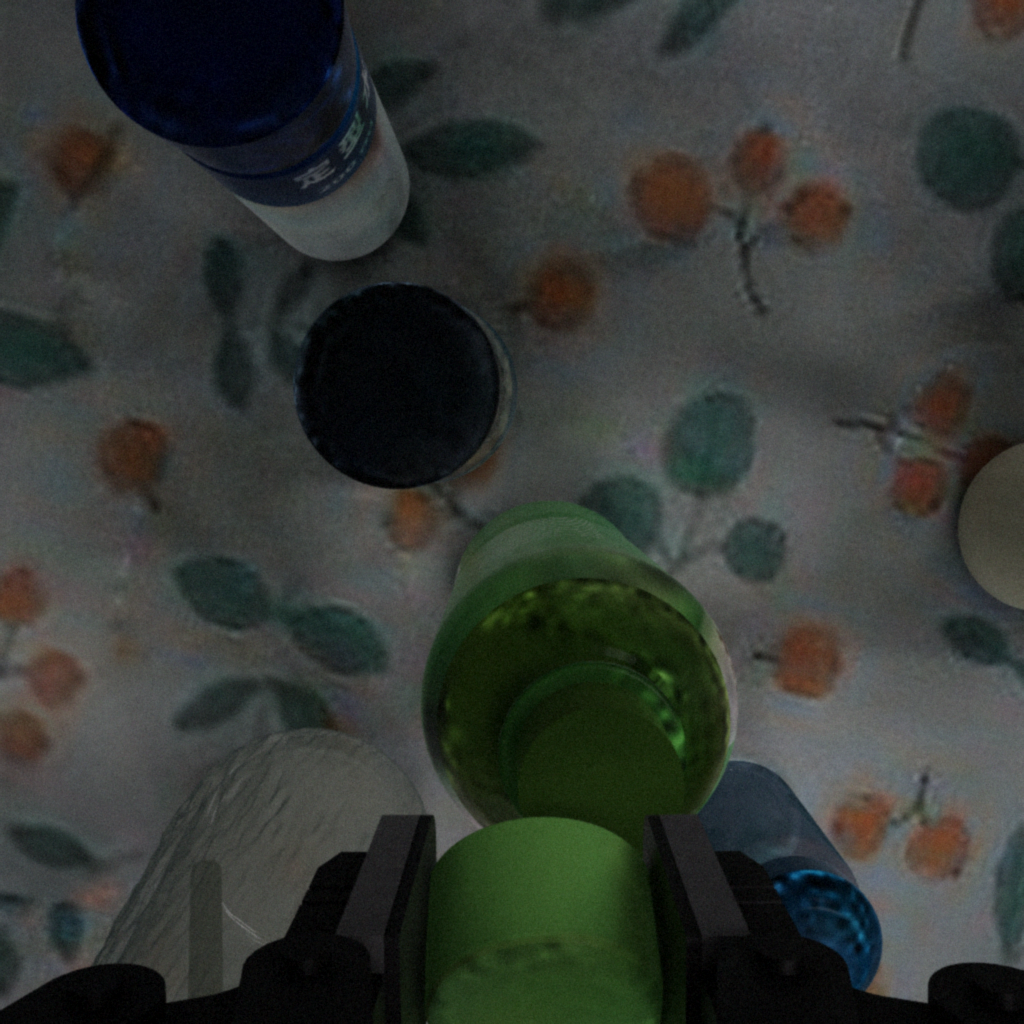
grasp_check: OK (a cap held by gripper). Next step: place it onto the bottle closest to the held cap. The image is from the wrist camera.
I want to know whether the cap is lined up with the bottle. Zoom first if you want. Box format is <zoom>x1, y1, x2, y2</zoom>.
<zoom>310, 584, 750, 1024</zoom>
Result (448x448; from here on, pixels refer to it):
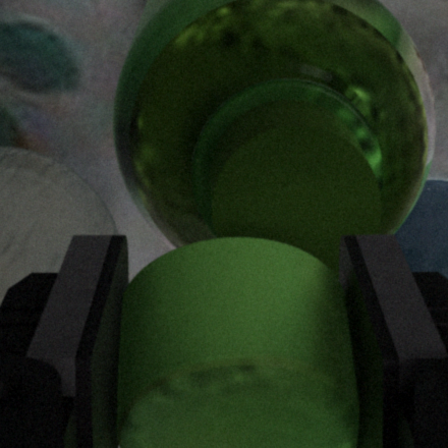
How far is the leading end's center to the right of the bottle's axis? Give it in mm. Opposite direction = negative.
-11.1
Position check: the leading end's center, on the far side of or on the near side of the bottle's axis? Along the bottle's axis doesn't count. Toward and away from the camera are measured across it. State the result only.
far side
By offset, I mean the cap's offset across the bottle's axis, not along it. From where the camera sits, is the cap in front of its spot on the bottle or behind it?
behind
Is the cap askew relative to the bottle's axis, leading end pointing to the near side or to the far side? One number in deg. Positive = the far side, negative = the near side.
-29.4
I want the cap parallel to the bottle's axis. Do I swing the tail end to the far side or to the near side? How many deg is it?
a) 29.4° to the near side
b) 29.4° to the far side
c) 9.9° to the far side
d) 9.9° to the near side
a
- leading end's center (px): (232, 312)
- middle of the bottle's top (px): (296, 209)
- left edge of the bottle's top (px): (211, 222)
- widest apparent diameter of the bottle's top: 170 px
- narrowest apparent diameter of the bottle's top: 164 px
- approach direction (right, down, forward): [-0.01, -0.08, 1.00]
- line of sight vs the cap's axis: 52.7°
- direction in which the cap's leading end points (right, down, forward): [-0.03, -0.56, 0.83]
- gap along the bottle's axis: 29.0 mm
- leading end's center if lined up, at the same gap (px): (315, 282)
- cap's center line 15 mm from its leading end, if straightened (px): (236, 366)
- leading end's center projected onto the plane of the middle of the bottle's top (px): (227, 234)
